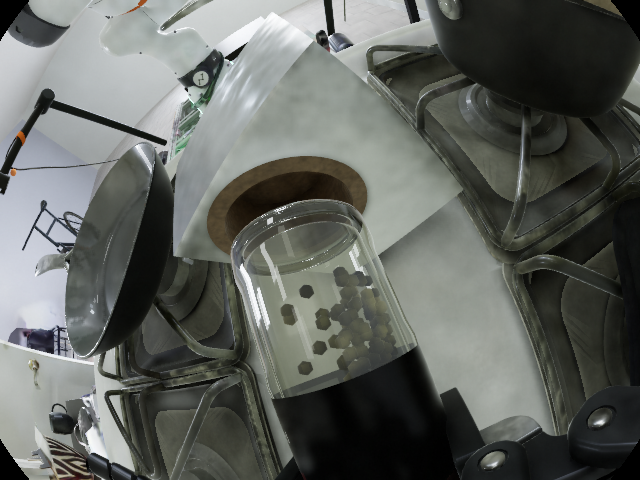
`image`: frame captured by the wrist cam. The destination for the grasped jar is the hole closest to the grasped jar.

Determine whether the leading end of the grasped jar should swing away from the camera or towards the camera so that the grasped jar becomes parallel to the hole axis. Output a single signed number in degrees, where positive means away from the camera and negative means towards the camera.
4.8

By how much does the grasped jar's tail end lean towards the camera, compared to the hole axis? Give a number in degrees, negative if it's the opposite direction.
-4.8

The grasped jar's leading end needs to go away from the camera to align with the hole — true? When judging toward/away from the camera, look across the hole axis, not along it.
yes

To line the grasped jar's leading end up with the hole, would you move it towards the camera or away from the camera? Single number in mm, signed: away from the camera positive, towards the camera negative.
5.1
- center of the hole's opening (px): (291, 220)
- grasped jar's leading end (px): (296, 236)
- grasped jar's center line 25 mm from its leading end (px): (322, 308)
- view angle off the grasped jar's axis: 63.0 degrees
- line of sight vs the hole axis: 54.5 degrees
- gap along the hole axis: 10.2 mm
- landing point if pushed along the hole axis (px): (288, 212)
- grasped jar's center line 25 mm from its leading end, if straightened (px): (321, 307)
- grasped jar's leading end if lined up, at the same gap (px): (299, 243)
